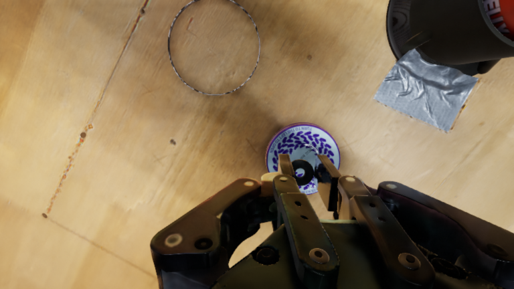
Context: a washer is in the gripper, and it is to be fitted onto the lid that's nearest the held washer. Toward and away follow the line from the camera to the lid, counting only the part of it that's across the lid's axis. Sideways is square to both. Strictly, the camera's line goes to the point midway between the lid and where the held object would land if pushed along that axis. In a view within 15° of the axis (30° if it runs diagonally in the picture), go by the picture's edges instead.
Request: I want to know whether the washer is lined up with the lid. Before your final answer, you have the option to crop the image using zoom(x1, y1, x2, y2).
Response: zoom(250, 80, 380, 210)
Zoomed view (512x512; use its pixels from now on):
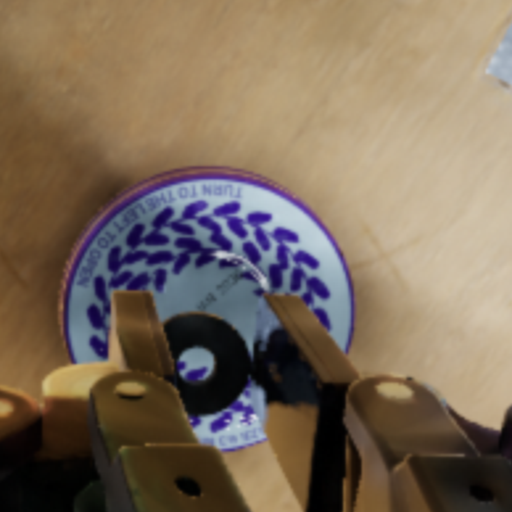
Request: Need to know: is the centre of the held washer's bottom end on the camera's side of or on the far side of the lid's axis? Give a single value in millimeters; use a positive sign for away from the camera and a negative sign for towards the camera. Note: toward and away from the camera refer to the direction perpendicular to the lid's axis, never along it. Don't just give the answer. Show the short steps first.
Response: Leading end at (194, 362), lid at (205, 316)
Gap along the axis ≈ 38.4 mm
Pushed straight on, it lands at (175, 307)
Its miss has a component of 19.2 px towards the camera
Scale that way ≈ 4.3 px/mm
Offset = 19.2 / 4.3 = 4.5 mm
Final answer: -4.5
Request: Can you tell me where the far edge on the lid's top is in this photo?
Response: (246, 414)
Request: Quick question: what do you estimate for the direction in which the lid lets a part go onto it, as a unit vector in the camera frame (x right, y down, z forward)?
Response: [0.06, -0.21, 0.98]
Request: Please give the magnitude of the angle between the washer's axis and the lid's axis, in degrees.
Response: 3
